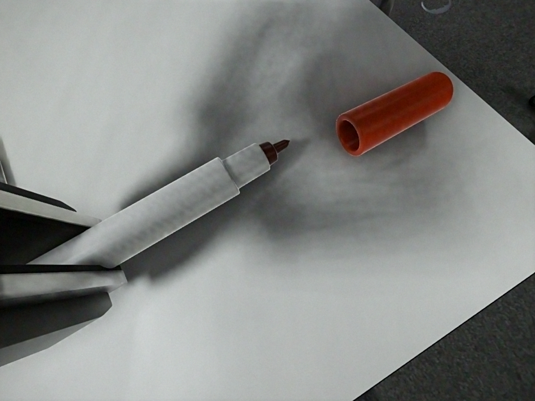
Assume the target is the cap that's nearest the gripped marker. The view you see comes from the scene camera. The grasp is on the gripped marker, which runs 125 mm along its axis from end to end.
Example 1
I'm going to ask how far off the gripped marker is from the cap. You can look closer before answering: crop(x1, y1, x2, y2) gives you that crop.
crop(180, 40, 390, 250)
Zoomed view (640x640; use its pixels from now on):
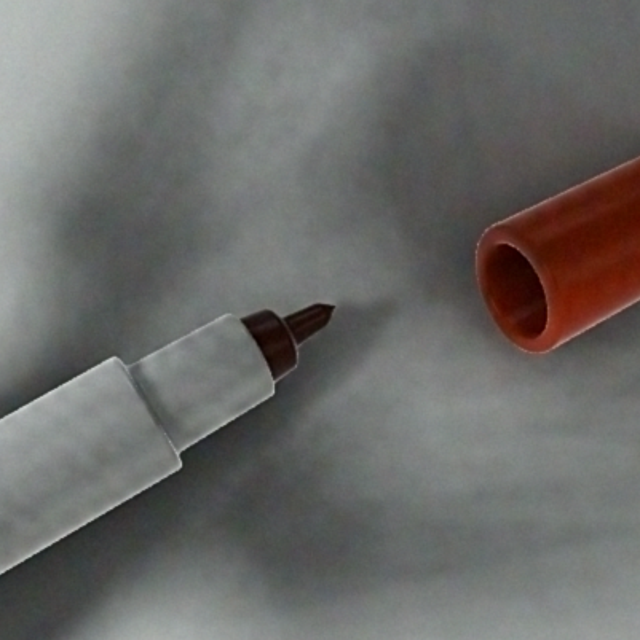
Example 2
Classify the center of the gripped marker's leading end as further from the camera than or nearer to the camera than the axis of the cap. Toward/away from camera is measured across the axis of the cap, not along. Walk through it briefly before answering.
Leading end at [336, 306], cap at [512, 293]
Gap along the axis ≈ 19.4 mm
Pushed straight in, it lands at [476, 234]
Its miss has a component of 10.6 px further from the camera
Scale that way ≈ 4.17 px/mm
Offset = 10.6 / 4.17 = 2.5 mm
Final answer: further
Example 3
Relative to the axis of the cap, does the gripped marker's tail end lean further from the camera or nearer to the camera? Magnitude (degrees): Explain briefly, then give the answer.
Leading end at [336, 306]
30 mm back along its center line: [121, 428]
If it were straight, that would be at [118, 417]
The difference has a component of 4.4 px nearer to the camera
At about 1.37 px/mm, that's 4.4 / 1.37 = 3.2 mm
Its tail end leans asin(3.2 / 30) = 6° that way, so its leading end points further from the camera
Final answer: nearer, 6°
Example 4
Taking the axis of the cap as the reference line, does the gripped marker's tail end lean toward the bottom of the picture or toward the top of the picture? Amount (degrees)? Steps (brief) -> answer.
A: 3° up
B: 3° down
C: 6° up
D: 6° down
Leading end at [336, 306]
30 mm back along its center line: [121, 428]
If it were straight, that would be at [118, 417]
The difference has a component of 12.4 px toward the bottom of the picture
At about 8.51 px/mm, that's 12.4 / 8.51 = 1.5 mm
Its tail end leans asin(1.5 / 30) = 3° that way, so its leading end points toward the top of the picture
Final answer: B
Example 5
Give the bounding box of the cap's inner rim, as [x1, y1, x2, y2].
[483, 244, 545, 338]
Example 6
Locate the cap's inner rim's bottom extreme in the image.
[531, 338]
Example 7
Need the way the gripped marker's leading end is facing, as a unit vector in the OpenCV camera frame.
[0.85, -0.51, 0.11]
